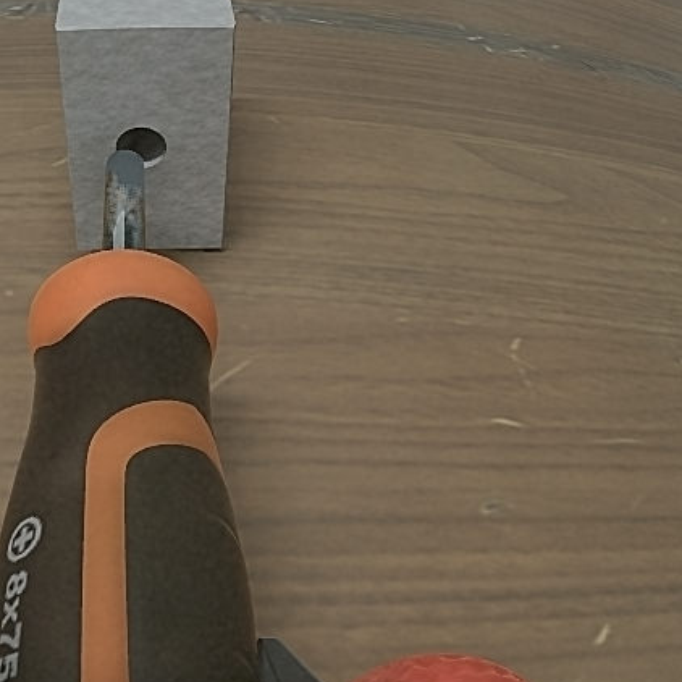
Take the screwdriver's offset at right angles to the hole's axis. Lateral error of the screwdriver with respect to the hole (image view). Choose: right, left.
Left
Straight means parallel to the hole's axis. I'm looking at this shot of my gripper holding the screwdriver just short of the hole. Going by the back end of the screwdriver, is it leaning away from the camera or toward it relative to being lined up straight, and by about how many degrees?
Toward the camera, 3.1°
